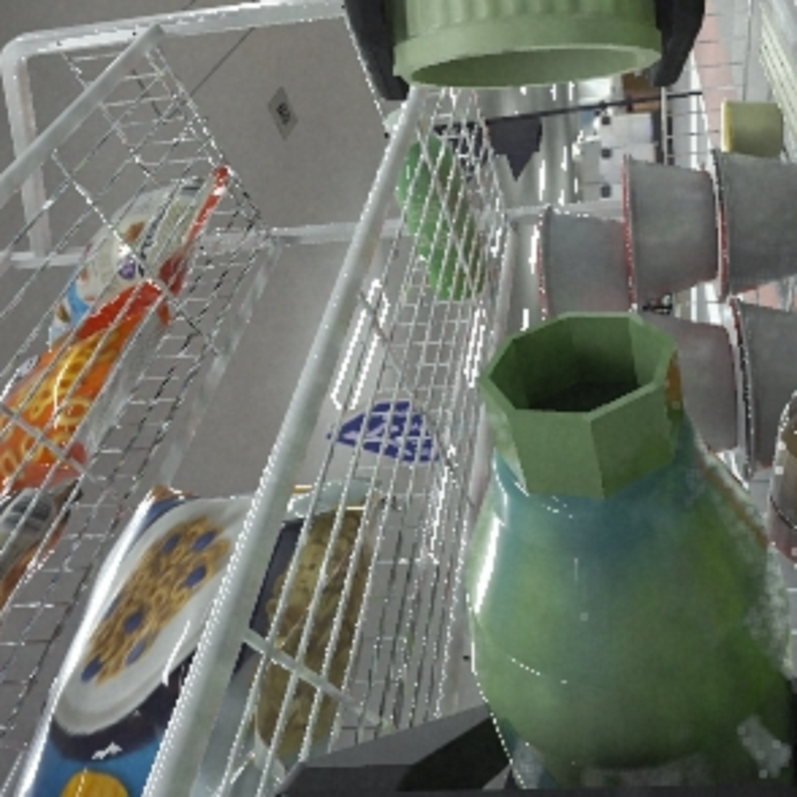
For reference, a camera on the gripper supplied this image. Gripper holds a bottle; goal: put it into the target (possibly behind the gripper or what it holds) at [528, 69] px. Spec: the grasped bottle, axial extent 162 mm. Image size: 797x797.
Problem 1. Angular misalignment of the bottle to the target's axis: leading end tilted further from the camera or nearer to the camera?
nearer
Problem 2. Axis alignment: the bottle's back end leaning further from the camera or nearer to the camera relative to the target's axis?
further
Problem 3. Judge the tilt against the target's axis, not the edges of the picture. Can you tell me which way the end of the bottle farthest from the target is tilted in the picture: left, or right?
Right
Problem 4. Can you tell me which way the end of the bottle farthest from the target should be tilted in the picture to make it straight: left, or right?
Left
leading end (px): (576, 358)
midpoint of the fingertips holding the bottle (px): (660, 707)
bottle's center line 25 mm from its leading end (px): (604, 496)
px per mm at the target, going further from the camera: 1.3
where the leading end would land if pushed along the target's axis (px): (548, 67)
